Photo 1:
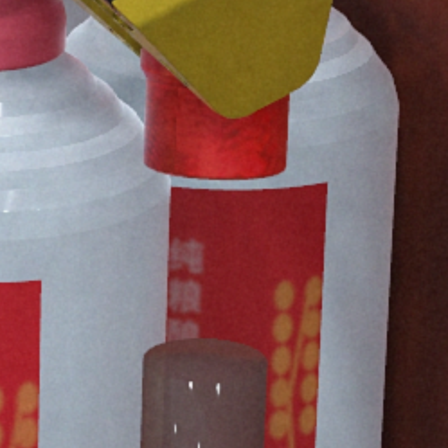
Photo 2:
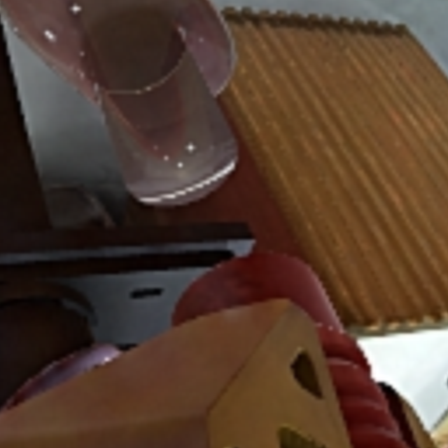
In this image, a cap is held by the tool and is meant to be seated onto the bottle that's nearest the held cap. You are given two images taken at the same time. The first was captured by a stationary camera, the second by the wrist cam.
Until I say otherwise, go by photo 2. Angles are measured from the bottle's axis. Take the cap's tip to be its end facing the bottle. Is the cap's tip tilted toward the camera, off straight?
No.

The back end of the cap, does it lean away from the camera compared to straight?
No

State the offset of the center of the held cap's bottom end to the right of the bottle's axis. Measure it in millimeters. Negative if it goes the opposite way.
0.3

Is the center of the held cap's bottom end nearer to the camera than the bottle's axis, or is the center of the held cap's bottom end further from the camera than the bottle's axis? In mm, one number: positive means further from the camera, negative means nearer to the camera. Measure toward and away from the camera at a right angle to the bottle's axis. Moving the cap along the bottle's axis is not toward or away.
-0.4
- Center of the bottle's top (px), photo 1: [205, 360]
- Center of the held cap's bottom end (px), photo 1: [214, 168]
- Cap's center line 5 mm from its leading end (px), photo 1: [215, 134]
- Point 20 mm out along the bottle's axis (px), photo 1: [209, 232]
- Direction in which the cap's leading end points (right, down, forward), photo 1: [-0.04, 0.98, 0.19]
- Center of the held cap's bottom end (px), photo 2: [245, 308]
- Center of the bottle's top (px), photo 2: [181, 164]
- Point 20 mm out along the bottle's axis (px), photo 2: [221, 258]
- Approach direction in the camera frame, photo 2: [-0.34, -0.78, 0.53]
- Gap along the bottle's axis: 29.6 mm
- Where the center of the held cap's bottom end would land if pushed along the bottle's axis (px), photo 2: [182, 161]
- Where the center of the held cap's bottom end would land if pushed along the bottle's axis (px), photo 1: [207, 359]
